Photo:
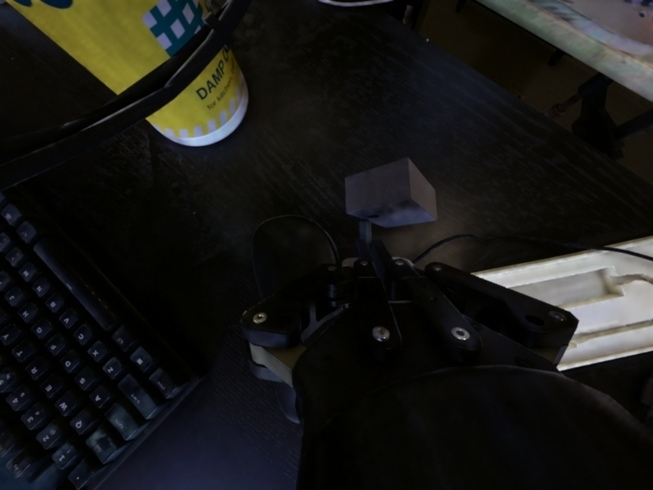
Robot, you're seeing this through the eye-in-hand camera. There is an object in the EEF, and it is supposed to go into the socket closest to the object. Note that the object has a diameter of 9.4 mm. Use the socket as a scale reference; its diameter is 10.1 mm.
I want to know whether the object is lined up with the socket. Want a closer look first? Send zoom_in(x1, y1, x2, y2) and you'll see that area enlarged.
zoom_in(300, 180, 400, 280)
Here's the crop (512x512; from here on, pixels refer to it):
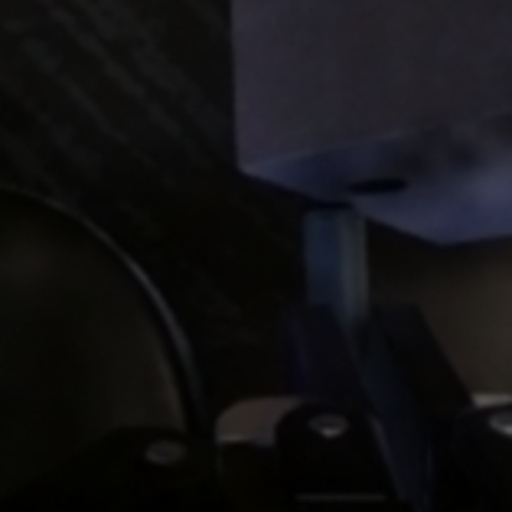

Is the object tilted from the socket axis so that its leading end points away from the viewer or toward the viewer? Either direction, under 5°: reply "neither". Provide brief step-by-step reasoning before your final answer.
If it were straight, the object would be seen about 77° from end-on
It's seen about 78° from end-on
Its tail end leans 78 - 77 = 1° away from the viewer, so its leading end points toward the viewer
Answer: neither

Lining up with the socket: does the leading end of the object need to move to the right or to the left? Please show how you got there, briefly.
Leading end at (332, 203), socket at (376, 186)
Gap along the axis ≈ 3.0 mm
Pushed straight in, it lands at (331, 184)
Its miss has a component of 44.7 px to the left
Scale that way ≈ 6.5 px/mm
Offset = 44.7 / 6.5 = 6.9 mm
Answer: right

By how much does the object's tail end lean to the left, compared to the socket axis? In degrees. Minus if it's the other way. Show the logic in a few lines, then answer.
Leading end at (332, 203)
10 mm back along its center line: (336, 267)
If it were straight, that would be at (335, 266)
The difference has a component of 0.5 px to the right
At about 6.57 px/mm, that's 0.5 / 6.57 = 0.1 mm
Its tail end leans asin(0.1 / 10) = 1° that way, so its leading end points to the left
Answer: -1

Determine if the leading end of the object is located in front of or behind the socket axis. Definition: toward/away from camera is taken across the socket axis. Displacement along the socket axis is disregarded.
in front

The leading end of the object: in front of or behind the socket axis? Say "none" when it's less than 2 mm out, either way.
in front
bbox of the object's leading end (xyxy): [305, 197, 360, 209]
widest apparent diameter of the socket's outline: 65 px
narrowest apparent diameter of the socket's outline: 16 px
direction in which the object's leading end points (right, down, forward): [-0.03, -0.99, 0.11]
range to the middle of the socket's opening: 18.7 cm
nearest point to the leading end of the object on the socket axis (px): (377, 205)
